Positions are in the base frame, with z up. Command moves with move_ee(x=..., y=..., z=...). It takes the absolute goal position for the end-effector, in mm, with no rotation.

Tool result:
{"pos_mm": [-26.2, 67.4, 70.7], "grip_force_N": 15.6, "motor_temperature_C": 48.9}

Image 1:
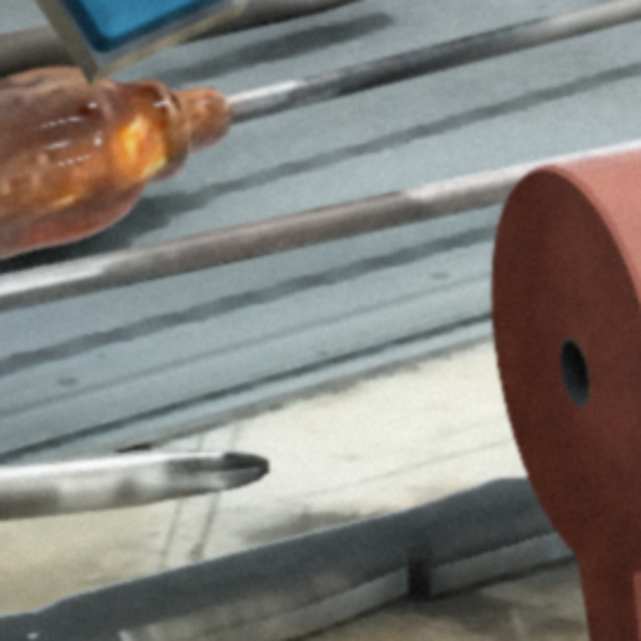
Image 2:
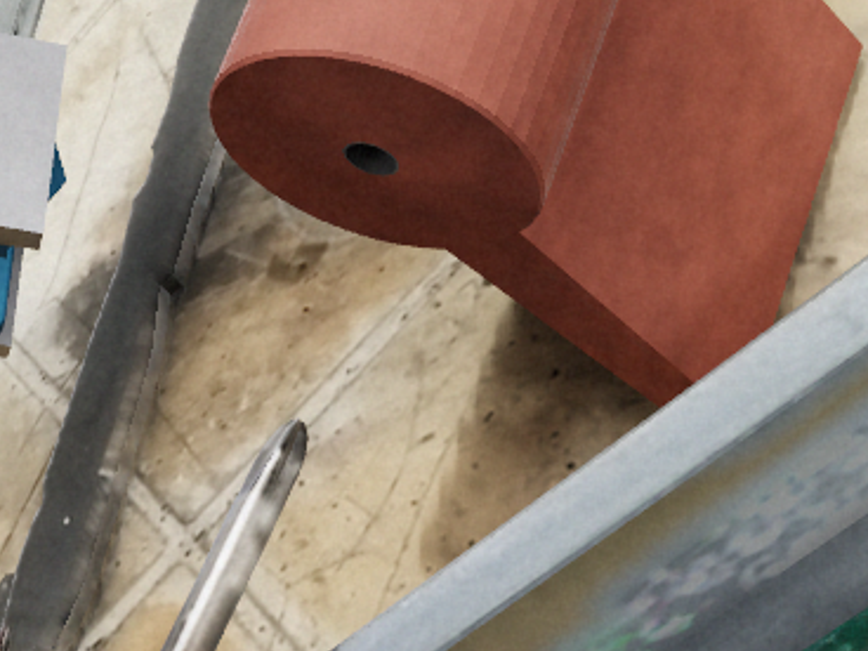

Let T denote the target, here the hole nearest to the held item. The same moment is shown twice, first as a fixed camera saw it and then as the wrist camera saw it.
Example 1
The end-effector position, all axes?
[-26.2, 67.4, 70.7]

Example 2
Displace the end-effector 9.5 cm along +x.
move_ee(x=68.8, y=67.4, z=70.7)
